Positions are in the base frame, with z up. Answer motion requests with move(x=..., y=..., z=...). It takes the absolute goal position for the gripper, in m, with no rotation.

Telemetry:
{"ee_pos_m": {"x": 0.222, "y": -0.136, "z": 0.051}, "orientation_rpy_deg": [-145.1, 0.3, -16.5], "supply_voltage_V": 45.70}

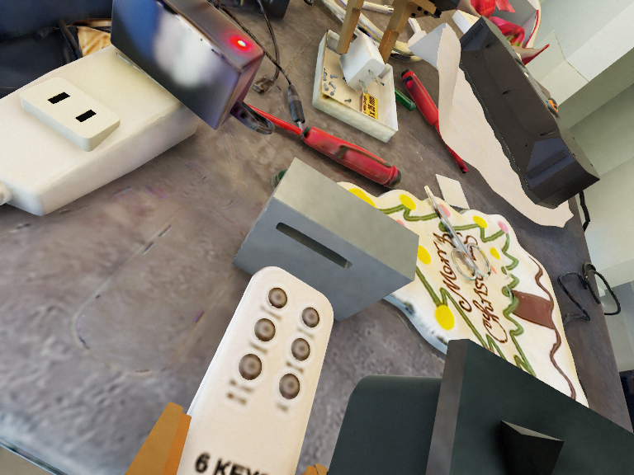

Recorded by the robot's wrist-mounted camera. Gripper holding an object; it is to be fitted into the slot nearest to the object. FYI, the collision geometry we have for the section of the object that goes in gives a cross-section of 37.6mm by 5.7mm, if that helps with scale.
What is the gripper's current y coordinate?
-0.136
